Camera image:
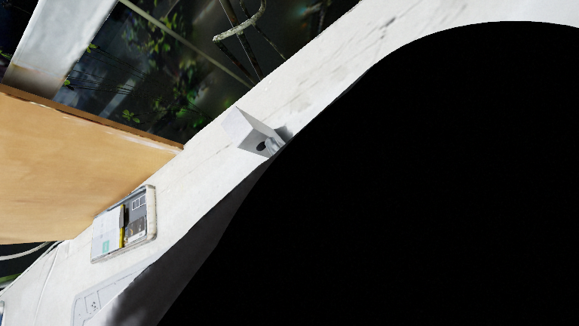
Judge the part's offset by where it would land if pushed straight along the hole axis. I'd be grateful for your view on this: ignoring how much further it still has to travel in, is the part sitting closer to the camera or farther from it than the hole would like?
closer
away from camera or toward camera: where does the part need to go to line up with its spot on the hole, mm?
away from camera, 8 mm
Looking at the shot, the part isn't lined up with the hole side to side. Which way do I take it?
Left
